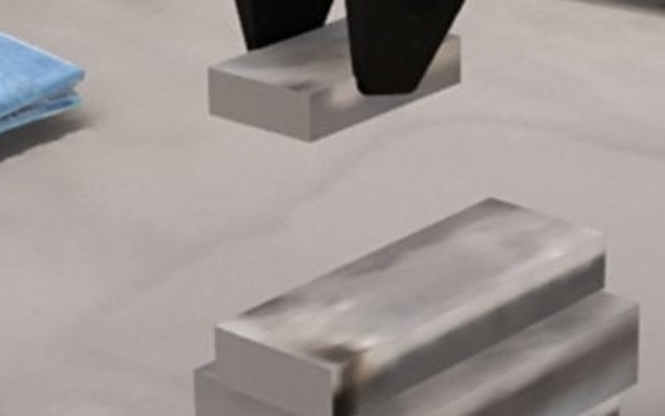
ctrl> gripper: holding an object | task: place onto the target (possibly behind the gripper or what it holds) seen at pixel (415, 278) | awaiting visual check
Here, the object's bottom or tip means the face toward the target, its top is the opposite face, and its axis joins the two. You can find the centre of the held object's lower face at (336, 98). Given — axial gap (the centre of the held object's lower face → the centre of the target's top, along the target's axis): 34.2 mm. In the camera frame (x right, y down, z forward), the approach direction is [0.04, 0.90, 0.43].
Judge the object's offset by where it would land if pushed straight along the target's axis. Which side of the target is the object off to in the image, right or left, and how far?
Left, 14 mm
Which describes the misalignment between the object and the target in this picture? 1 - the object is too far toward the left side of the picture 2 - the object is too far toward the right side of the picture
1
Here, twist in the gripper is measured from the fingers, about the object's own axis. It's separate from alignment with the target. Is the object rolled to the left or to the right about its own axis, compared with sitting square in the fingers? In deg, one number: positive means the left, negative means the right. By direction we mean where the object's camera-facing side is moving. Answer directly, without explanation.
-1
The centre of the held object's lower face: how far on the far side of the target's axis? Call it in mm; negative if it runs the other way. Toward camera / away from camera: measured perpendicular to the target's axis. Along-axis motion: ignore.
6
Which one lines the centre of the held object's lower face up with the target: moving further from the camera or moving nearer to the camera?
nearer
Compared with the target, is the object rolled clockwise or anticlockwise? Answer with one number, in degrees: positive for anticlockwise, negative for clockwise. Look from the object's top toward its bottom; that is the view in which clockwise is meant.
1
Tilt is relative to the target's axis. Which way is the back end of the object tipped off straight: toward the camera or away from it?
The back end is tipped away from the camera.
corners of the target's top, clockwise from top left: (212, 325), (490, 196), (607, 233), (330, 370)
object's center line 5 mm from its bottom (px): (336, 72)
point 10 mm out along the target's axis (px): (415, 229)
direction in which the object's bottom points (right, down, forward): [0.03, 0.92, 0.40]
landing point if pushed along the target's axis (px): (340, 266)
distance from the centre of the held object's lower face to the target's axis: 15 mm
